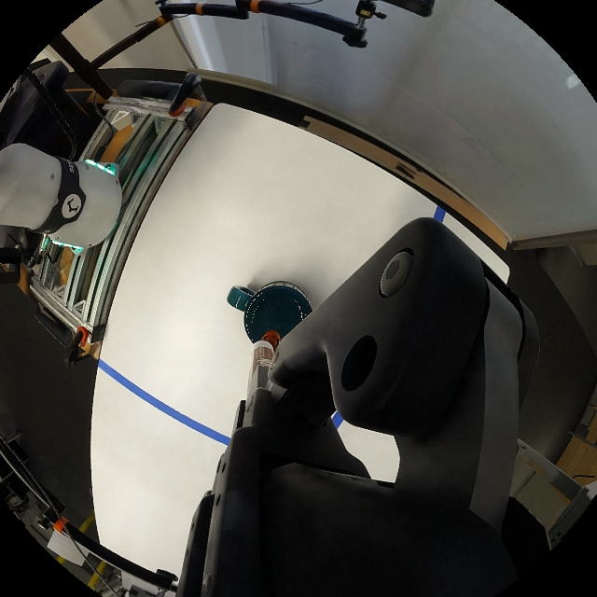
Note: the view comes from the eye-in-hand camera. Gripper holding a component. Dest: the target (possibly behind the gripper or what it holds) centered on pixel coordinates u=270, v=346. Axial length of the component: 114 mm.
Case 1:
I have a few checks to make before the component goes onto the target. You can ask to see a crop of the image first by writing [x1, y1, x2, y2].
[210, 310, 310, 410]
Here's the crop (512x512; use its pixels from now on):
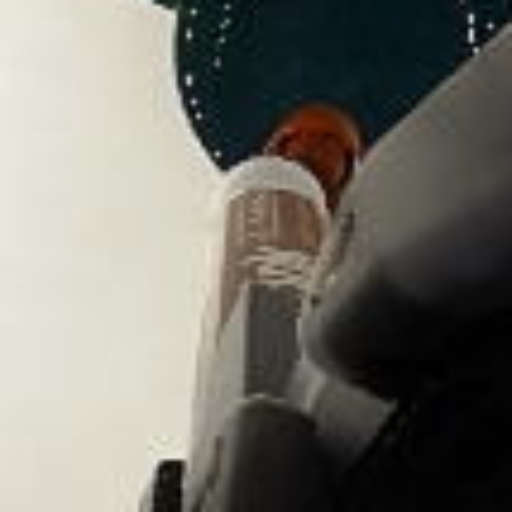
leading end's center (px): [268, 211]
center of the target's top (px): [308, 184]
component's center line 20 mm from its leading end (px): [270, 250]
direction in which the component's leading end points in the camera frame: [-0.15, -0.07, 0.99]
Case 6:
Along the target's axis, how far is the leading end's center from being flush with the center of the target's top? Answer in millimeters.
Unclear at this size: roughly 0 to 22 mm. A closer look would settle it.
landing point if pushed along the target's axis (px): [274, 193]
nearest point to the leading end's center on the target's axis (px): [304, 201]
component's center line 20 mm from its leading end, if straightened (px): [255, 251]
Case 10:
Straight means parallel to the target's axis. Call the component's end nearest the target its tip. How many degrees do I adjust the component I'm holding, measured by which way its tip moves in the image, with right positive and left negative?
5.6°
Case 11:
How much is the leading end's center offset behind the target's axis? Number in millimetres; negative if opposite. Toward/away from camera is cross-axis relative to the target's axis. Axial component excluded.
+3
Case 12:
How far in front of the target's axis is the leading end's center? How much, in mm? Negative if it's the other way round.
-3
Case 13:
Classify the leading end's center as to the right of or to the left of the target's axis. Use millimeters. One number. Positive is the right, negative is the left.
-5
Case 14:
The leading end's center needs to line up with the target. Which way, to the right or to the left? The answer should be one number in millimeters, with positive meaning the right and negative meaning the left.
+5
